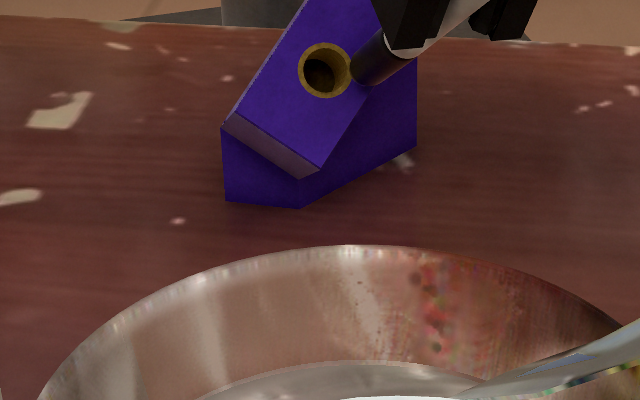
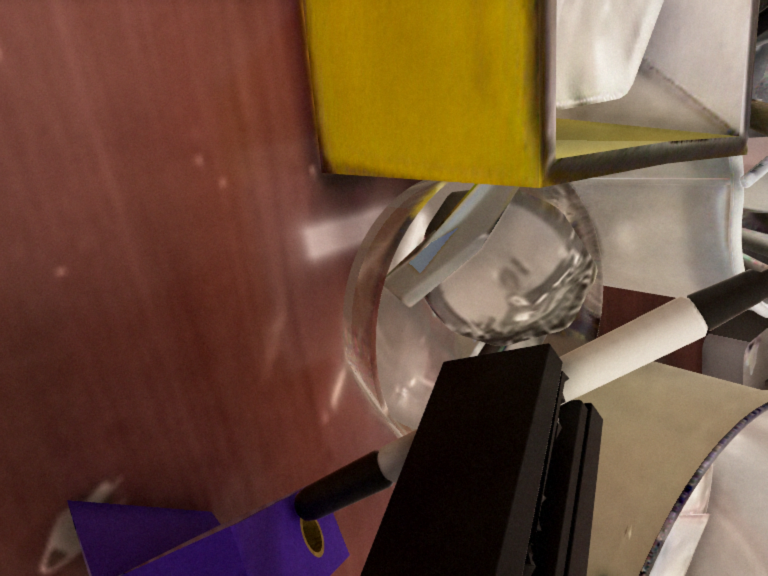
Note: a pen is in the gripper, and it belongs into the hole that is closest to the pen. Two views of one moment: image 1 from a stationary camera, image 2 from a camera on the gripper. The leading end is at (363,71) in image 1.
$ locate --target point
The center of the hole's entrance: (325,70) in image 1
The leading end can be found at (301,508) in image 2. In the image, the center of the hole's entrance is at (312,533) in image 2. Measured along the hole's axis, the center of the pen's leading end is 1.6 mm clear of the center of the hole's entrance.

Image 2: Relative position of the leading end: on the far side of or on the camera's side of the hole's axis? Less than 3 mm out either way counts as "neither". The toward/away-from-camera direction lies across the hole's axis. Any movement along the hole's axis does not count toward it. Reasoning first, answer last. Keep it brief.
Image 2: leading end at (301,508), hole at (312,533)
Image 1: leading end at (363,71), hole at (325,70)
Let g be the gap along the axis, d the offset away from image 2's camera, and s the offset downward in image 2
s ≈ -7.1 mm
In image 2 it looks -0.7 mm out along the axis: 0.92 g + 0.4 d + 0.01 s = -0.7
In image 1 it looks 6.7 mm out along the axis: 0.21 g - 0.96 d - 0.2 s = 6.7
Solving: g = 1.6 mm, d = -5.2 mm
So: camera's side
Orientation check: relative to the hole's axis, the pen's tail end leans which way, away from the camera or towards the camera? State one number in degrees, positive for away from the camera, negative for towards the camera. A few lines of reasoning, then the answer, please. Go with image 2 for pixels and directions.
If it were straight, the pen would be seen about 66° from end-on
It's seen about 56° from end-on
Its tail end leans 66 - 56 = 10° towards the camera, so its leading end points away from the camera
So: -10
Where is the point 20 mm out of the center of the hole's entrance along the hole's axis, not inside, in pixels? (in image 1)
(339,57)
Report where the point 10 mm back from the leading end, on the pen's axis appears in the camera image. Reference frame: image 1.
(377,60)
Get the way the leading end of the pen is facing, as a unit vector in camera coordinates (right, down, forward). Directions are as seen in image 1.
[-0.28, 0.17, 0.95]
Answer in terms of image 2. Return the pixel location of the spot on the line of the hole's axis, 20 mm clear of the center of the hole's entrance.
(376,504)
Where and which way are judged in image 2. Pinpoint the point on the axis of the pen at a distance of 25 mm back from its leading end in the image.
(376,471)
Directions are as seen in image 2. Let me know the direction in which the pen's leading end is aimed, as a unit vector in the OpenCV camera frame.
[-0.82, 0.49, 0.30]
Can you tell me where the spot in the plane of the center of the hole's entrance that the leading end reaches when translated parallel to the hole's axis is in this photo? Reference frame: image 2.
(296,510)
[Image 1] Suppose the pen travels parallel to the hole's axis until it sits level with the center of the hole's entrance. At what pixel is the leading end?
(362,72)
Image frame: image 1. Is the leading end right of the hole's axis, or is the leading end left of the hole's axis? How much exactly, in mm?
8.8 mm right
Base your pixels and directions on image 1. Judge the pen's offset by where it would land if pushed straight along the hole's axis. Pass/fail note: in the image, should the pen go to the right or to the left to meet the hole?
To the left
